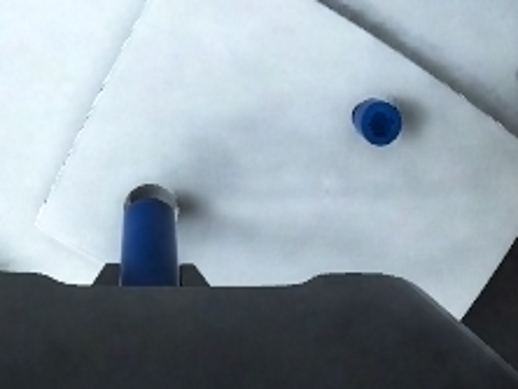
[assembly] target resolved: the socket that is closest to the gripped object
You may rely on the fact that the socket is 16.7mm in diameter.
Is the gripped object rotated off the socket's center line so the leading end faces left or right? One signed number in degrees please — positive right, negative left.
-9
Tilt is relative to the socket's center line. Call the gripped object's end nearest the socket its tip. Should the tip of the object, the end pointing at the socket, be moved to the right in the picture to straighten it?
Yes
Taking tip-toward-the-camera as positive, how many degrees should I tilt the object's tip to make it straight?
-20 degrees
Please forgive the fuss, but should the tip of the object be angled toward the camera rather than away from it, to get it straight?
No
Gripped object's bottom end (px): (149, 218)
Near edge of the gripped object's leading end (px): (156, 197)
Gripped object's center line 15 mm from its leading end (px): (149, 252)
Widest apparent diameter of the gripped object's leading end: 53 px
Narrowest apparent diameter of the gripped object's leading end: 41 px
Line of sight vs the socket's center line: 18°
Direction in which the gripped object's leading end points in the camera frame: [0.03, -0.57, 0.82]
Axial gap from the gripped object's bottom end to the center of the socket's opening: 7.2 mm
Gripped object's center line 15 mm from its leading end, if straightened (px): (144, 235)
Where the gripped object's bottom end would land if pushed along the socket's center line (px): (151, 210)
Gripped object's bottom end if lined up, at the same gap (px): (148, 217)
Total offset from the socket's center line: 0.3 mm
